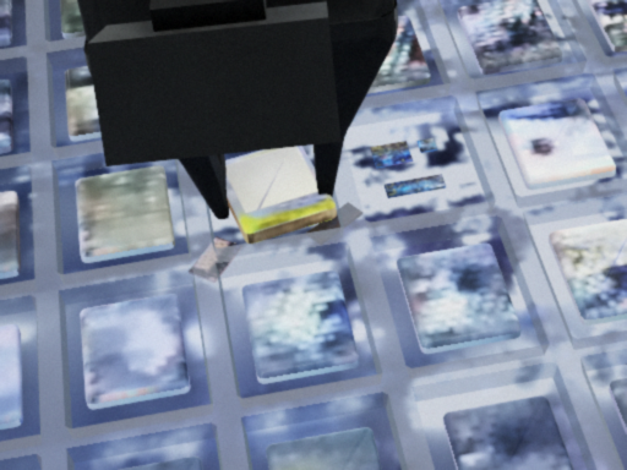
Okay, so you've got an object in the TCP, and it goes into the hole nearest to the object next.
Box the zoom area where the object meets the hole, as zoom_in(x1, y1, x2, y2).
zoom_in(80, 30, 420, 370)
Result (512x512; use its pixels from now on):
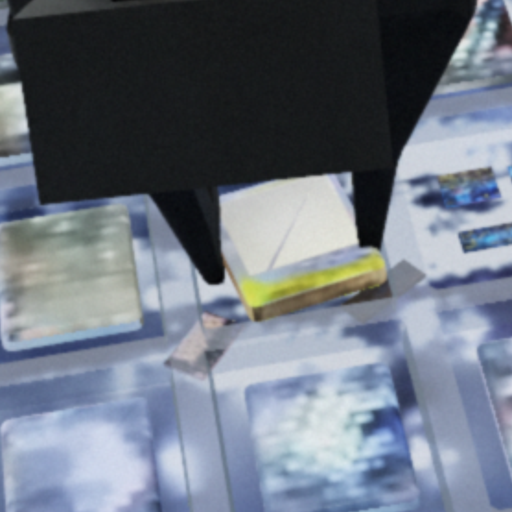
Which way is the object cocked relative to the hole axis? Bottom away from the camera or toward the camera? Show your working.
Bottom at (293, 252)
10 mm back along its center line: (287, 210)
If it were straight, that would be at (288, 213)
The difference has a component of 2.3 px away from the camera
At about 3.77 px/mm, that's 2.3 / 3.77 = 0.6 mm
Its upper end leans asin(0.6 / 10) = 3° that way, so its bottom points toward the camera
=> Toward
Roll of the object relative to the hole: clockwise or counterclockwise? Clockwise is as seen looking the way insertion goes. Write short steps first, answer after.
Across its bottom, its midline runs from (226, 272) to (359, 231)
Matched to the hole, that would run from (223, 264) to (362, 239)
So it's rolled about 11° counterclockwise
=> Counterclockwise
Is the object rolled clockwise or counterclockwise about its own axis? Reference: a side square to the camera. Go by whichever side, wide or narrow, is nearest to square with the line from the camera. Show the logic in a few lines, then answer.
Across its bottom, its midline runs from (226, 272) to (359, 231)
Square to the camera, that would run from (223, 262) to (363, 242)
So it's rolled about 13° counterclockwise
=> Counterclockwise
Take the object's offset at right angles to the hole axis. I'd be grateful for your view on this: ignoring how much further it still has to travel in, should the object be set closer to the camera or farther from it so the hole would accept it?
farther
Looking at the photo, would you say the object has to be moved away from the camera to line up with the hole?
Yes
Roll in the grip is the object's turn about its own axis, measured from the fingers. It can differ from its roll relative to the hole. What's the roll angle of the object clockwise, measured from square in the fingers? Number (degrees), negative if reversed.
-17
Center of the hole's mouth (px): (281, 226)
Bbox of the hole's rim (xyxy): [173, 131, 398, 330]
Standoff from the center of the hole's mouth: 1.5 mm
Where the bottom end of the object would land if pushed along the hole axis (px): (293, 257)
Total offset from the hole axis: 8.9 mm
